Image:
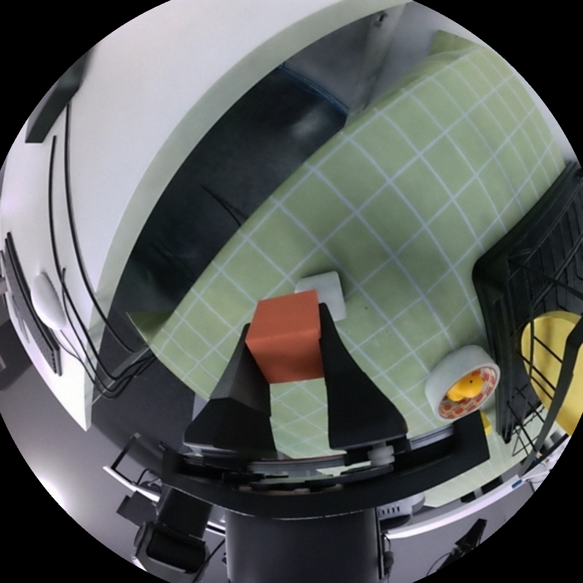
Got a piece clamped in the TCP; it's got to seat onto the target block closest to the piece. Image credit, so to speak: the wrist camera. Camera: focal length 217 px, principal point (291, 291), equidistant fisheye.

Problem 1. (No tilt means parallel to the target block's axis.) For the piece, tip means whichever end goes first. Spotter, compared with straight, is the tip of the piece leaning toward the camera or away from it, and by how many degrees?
Toward the camera, 9°
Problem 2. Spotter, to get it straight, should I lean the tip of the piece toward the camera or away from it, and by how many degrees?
Away from the camera, 9°
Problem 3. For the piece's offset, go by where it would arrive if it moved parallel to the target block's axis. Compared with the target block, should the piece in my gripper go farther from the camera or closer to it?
It should go farther from the camera.
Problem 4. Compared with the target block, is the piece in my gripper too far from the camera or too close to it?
It's too close to the camera.
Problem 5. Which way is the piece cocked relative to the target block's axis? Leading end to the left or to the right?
Left
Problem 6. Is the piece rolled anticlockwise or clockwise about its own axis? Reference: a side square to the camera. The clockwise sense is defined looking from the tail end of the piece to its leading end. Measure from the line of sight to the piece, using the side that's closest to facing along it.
Anticlockwise
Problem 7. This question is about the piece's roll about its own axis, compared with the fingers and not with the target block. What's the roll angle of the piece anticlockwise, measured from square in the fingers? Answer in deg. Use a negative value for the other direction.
-6
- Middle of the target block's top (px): (321, 305)
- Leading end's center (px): (294, 318)
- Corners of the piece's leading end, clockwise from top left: (257, 300), (316, 287), (327, 333), (275, 342)
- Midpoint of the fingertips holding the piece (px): (291, 325)
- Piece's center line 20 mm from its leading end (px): (292, 340)
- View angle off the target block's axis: 24 degrees
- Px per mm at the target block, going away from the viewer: 1.2
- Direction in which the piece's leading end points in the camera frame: [0.05, -0.50, 0.86]
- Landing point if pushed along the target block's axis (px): (298, 300)
